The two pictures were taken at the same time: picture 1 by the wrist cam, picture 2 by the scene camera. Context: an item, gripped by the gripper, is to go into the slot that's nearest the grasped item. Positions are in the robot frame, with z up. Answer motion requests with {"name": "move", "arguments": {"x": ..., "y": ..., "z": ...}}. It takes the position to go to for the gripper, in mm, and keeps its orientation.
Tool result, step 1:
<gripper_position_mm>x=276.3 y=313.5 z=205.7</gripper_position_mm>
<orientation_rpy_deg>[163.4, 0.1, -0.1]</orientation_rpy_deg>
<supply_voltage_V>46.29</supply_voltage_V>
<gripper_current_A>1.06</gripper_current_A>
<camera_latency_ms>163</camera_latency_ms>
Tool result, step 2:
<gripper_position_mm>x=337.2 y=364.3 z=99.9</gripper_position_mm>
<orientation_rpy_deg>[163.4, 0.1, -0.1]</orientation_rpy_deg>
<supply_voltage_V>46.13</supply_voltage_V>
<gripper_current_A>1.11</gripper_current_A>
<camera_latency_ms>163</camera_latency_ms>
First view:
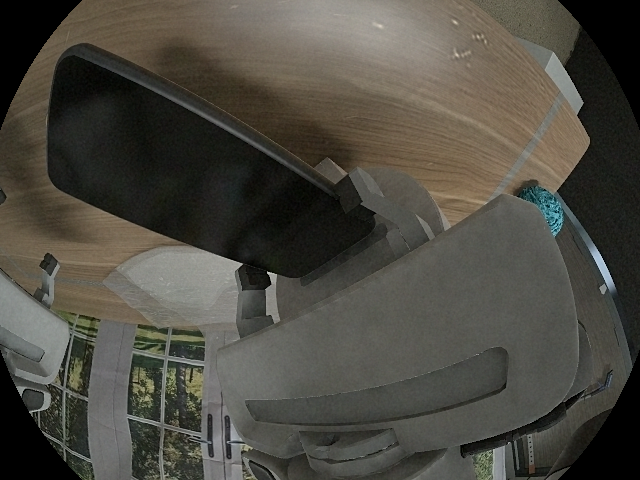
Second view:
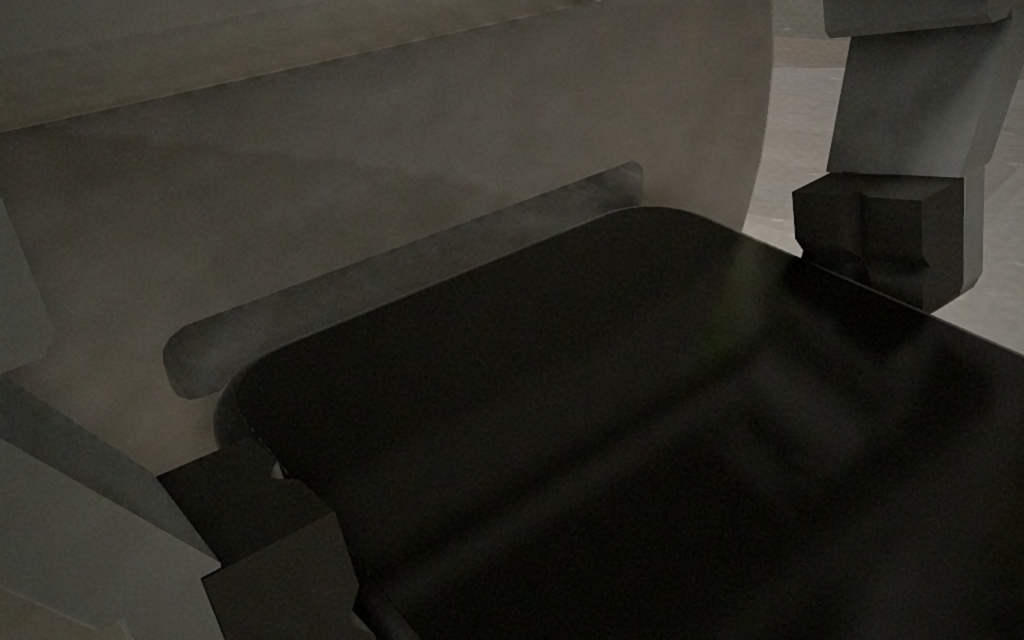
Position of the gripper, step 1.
x=276.3 y=313.5 z=205.7
